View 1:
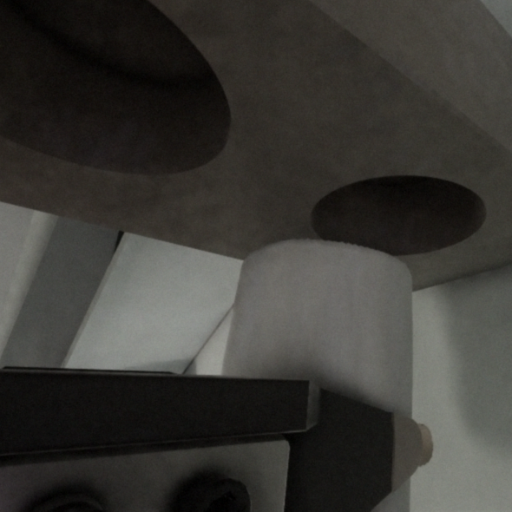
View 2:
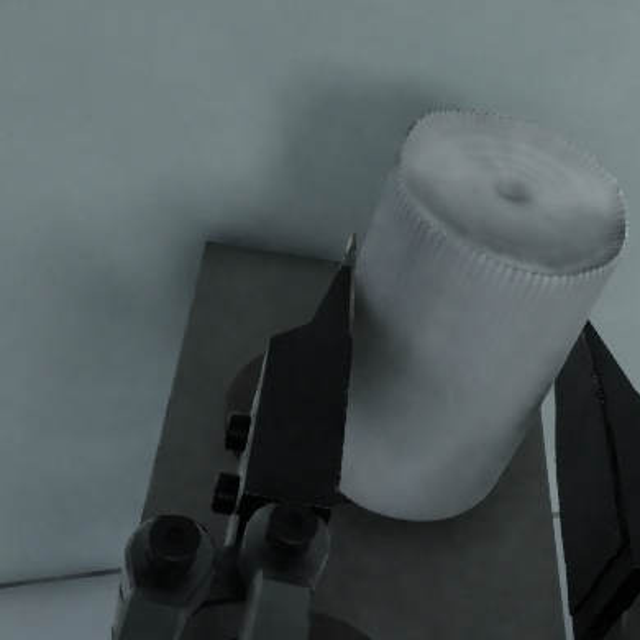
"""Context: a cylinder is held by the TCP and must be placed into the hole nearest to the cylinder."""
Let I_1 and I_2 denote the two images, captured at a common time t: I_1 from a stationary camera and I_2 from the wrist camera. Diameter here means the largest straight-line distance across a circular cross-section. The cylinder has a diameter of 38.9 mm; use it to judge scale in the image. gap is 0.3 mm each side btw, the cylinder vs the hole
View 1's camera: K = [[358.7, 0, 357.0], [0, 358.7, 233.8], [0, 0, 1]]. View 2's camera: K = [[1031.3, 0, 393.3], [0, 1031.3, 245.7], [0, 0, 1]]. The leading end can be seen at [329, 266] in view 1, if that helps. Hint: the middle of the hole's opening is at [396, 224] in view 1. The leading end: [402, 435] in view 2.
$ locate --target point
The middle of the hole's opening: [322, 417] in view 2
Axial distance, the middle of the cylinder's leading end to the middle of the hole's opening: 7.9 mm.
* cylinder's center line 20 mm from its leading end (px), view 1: [321, 356]
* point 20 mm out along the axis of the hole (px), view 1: [401, 312]
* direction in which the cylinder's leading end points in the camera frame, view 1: [0.06, -0.92, 0.38]
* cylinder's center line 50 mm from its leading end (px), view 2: [488, 246]
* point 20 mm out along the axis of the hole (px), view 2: [338, 349]
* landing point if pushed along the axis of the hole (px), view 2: [394, 461]
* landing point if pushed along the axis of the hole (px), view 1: [330, 235]

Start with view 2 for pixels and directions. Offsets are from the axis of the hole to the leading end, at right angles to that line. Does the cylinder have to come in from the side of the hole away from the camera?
No

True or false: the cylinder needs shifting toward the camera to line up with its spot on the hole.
False

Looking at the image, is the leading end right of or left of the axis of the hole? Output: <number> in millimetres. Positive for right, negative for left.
15.6

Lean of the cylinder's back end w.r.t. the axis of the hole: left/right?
right

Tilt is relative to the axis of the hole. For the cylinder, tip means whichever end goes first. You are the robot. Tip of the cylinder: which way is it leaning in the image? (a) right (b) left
b
